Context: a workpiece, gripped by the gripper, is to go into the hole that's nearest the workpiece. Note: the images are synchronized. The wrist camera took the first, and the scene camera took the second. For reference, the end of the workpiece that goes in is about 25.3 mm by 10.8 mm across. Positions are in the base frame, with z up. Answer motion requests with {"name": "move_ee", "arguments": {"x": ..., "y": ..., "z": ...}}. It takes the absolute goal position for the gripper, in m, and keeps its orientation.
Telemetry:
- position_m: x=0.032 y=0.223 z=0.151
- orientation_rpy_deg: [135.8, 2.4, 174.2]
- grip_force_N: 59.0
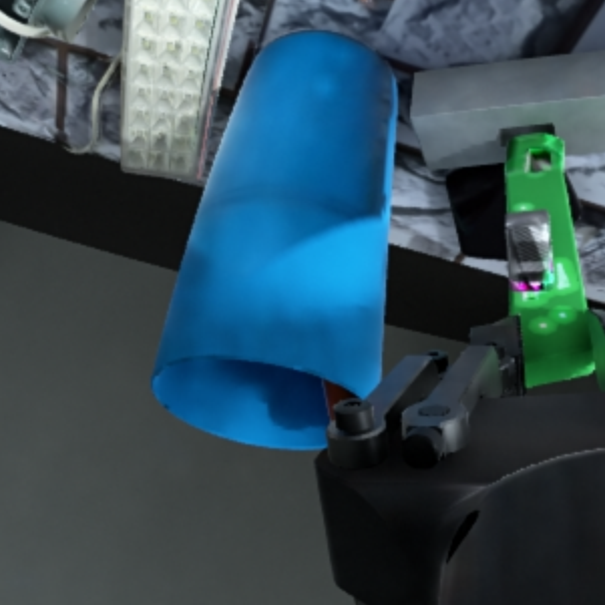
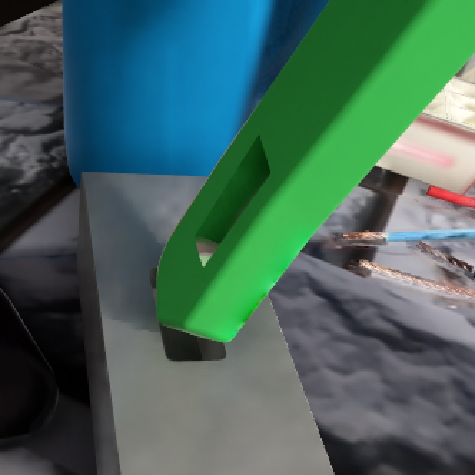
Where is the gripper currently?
x=0.032 y=0.223 z=0.151
